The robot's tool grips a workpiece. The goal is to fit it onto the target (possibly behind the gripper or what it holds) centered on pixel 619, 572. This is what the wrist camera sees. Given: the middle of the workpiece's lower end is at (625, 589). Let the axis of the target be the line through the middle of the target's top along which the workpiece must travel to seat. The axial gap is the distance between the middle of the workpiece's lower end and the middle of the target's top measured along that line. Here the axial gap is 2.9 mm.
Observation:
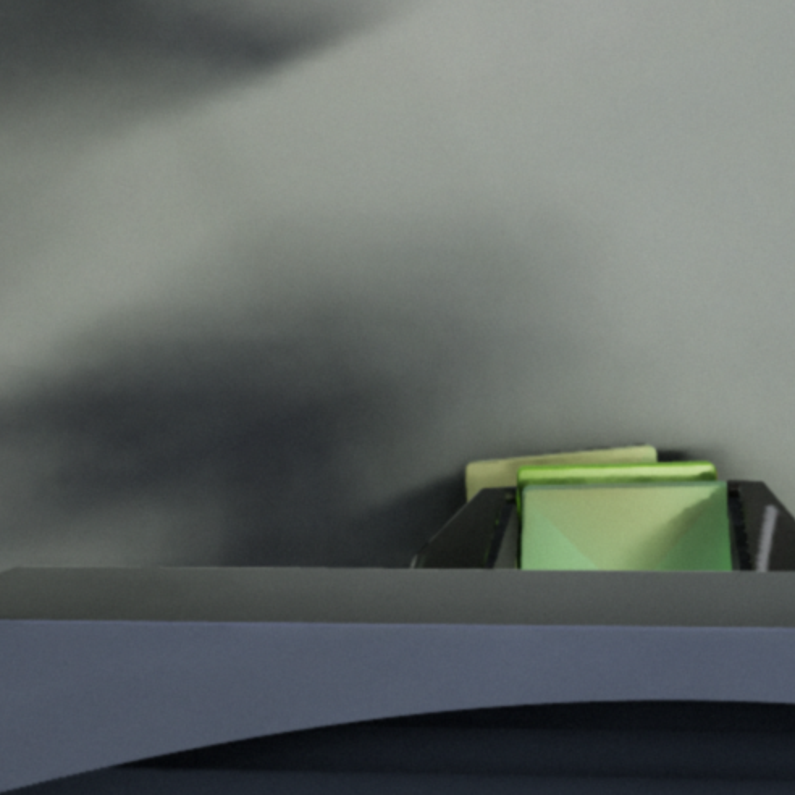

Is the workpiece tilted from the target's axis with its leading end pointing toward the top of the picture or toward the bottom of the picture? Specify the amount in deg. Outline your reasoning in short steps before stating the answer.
Leading end at (625, 589)
10 mm back along its center line: (637, 618)
If it were straight, that would be at (633, 609)
The difference has a component of 9.0 px toward the bottom of the picture
At about 9.06 px/mm, that's 9.0 / 9.06 = 1.0 mm
Its rear end leans asin(1.0 / 10) = 6° that way, so its leading end points toward the top of the picture
Final answer: up, 6°
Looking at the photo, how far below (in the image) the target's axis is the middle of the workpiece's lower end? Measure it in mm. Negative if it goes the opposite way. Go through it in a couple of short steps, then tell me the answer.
Leading end at (625, 589), target at (619, 572)
Gap along the axis ≈ 2.9 mm
Pushed straight on, it lands at (622, 583)
Its miss has a component of 11.9 px toward the bottom of the picture
Scale that way ≈ 8.14 px/mm
Offset = 11.9 / 8.14 = 1.5 mm
Final answer: 1.5
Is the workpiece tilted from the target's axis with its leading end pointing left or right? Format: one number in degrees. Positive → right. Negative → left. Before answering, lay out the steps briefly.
Leading end at (625, 589)
10 mm back along its center line: (637, 618)
If it were straight, that would be at (633, 609)
The difference has a component of 3.6 px right
At about 8.42 px/mm, that's 3.6 / 8.42 = 0.4 mm
Its rear end leans asin(0.4 / 10) = 2° that way, so its leading end points left
Final answer: -2
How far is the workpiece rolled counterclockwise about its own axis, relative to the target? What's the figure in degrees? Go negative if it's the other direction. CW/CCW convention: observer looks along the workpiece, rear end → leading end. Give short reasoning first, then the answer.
Across its leading end, its midline runs from (520, 593) to (727, 585)
Matched to the target, that would run from (520, 594) to (727, 584)
So it's rolled about 1° clockwise
Final answer: -1
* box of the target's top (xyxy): [514, 462, 723, 688]
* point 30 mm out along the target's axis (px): (646, 637)
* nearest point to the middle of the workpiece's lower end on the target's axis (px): (621, 577)
